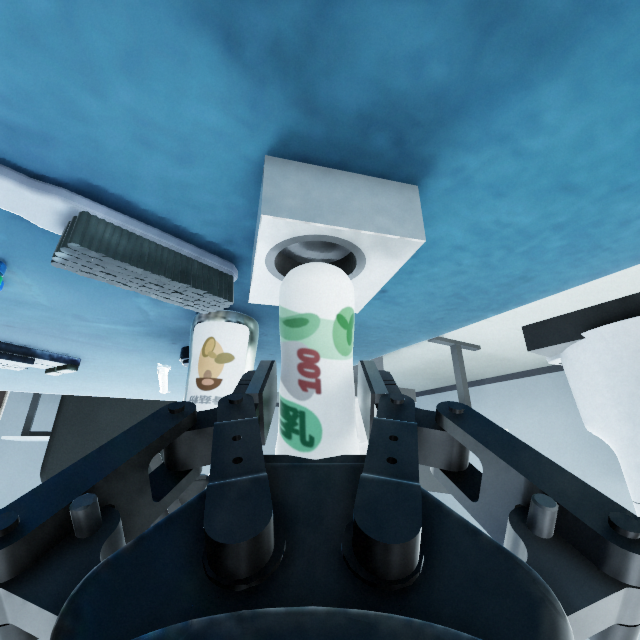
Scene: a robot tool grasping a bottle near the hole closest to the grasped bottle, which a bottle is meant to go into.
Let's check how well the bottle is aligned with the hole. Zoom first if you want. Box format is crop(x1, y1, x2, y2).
crop(150, 190, 510, 550)
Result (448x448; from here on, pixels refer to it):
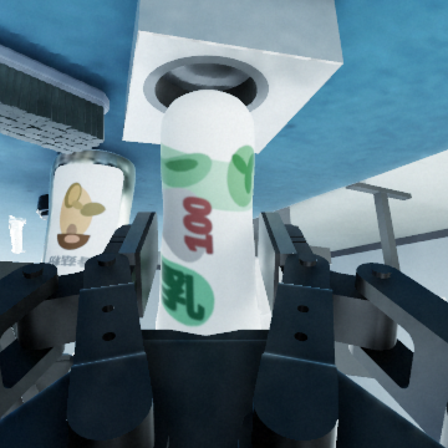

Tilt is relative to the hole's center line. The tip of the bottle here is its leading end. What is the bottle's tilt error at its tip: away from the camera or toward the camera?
The tip is off by 7° toward the camera.

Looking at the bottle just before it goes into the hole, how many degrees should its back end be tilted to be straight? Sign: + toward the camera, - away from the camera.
+7°

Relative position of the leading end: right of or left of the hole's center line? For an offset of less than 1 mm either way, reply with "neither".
neither
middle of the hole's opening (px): (206, 93)
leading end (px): (207, 98)
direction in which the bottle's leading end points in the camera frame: [-0.01, -0.97, 0.25]
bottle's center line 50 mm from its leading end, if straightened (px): (208, 223)
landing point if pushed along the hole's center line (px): (207, 93)
